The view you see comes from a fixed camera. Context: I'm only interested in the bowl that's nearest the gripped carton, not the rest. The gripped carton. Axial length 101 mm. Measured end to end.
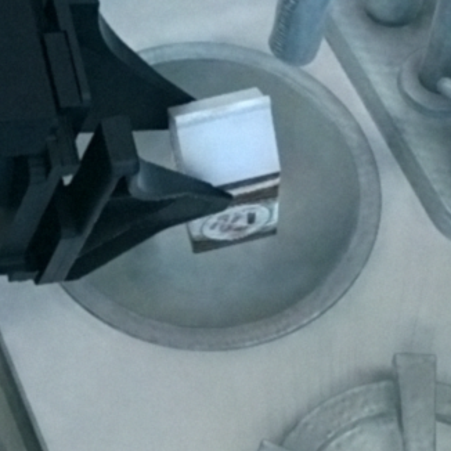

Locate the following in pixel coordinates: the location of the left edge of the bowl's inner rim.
[49, 169]

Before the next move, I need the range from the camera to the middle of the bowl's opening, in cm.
74.5 cm

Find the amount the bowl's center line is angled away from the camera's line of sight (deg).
31°

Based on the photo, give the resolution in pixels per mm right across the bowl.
2.2

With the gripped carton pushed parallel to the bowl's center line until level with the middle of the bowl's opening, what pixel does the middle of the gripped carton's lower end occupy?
[223, 217]

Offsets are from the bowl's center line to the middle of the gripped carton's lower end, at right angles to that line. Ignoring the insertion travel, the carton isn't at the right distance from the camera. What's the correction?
Move it farther from the camera.

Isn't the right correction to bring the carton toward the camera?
No

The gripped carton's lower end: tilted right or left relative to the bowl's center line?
Right

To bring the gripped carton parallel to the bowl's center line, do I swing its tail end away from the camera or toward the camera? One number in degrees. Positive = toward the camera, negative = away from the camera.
-9

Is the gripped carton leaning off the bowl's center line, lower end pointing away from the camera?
Yes

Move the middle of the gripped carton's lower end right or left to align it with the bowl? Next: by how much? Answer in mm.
Left, 10.0 mm

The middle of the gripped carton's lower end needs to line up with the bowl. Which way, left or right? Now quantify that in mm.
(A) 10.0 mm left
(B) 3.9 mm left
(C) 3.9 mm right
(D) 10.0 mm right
A
